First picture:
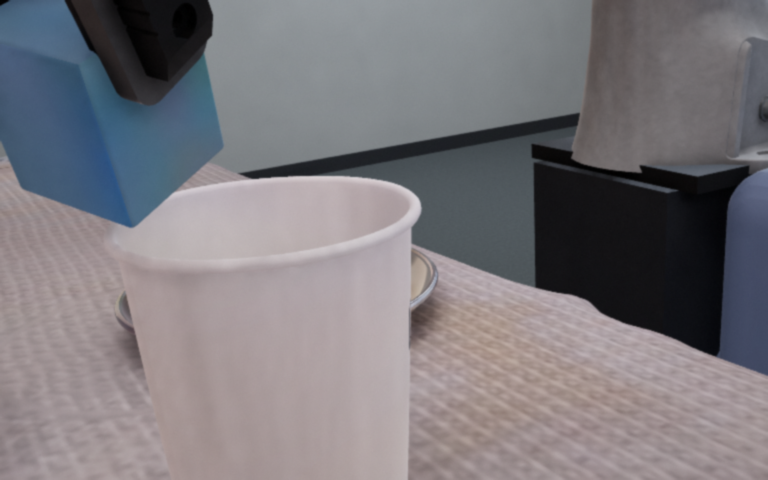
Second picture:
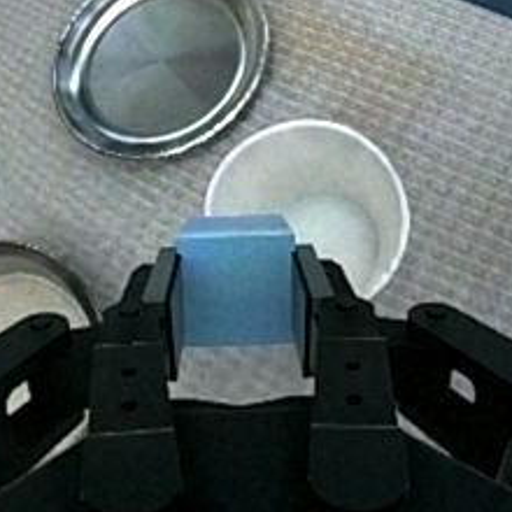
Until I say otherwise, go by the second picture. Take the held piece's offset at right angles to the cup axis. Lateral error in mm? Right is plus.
-21.8 mm
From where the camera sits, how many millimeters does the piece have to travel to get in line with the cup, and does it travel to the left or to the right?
21.8 mm, to the right
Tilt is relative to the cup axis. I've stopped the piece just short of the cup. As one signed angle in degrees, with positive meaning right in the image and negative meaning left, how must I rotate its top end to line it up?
-13°
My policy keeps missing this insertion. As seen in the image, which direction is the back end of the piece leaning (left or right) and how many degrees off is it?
Right, 13 degrees
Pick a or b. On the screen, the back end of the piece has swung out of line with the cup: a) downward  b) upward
a
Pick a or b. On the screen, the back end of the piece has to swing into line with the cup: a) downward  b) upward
b
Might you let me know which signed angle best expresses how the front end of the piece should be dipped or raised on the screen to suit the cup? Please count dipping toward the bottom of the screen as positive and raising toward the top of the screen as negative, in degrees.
+21°
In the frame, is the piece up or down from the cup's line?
It's down from the line in the frame.
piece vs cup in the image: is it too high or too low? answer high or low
low
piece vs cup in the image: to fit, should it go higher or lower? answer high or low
high
